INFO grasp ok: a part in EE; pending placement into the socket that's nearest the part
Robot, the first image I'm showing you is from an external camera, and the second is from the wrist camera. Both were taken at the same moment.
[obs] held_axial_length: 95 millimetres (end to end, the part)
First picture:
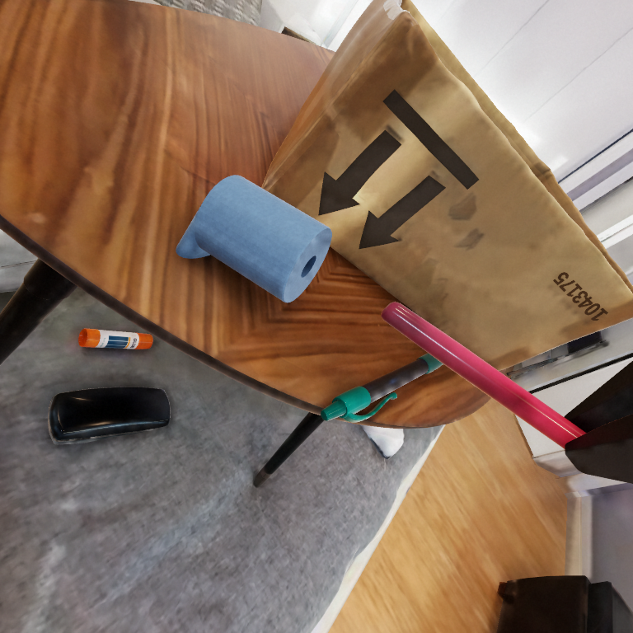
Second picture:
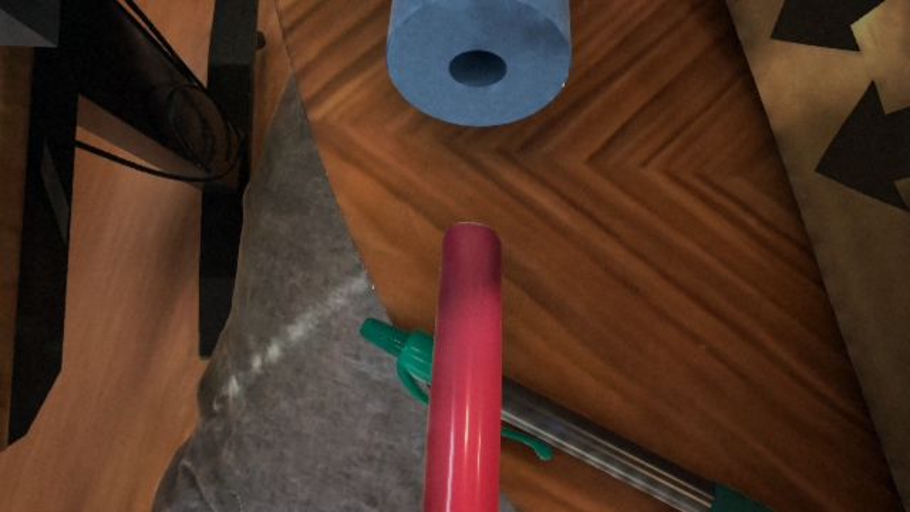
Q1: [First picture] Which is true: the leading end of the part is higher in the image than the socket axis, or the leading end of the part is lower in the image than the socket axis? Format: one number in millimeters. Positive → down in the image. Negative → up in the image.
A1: -1.9

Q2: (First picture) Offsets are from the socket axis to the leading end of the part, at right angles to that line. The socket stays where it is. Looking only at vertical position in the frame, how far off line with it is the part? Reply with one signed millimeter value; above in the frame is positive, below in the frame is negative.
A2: +1.9 mm

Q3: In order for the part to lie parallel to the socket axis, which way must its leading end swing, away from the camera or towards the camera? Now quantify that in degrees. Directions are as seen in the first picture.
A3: Away, 2.7°

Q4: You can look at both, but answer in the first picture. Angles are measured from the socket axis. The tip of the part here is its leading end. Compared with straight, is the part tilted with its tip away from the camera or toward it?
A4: It's tilted with its tip toward the camera.

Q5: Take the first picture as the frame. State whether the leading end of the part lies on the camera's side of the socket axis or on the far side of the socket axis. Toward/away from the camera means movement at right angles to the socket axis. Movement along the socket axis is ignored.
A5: Camera's side
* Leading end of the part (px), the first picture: (384, 307)
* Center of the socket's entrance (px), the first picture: (308, 266)
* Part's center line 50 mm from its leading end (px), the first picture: (496, 386)
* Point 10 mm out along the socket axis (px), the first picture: (329, 279)
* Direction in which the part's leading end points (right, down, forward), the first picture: [-0.80, -0.59, 0.12]
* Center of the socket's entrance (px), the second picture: (477, 69)
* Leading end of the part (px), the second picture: (472, 225)
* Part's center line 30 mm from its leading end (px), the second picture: (462, 417)
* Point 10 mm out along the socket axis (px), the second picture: (475, 111)
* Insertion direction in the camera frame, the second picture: [0.05, -0.91, 0.42]
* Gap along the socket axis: 34.7 mm
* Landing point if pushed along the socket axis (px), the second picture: (478, 60)
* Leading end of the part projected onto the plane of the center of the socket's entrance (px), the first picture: (310, 262)

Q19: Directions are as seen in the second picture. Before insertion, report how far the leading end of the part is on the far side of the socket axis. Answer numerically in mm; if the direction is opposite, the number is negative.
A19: -2.3

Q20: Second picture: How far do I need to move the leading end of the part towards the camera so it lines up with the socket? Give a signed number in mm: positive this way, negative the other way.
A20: -2.3

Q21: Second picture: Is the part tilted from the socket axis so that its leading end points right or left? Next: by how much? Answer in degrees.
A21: Right, 0.3°
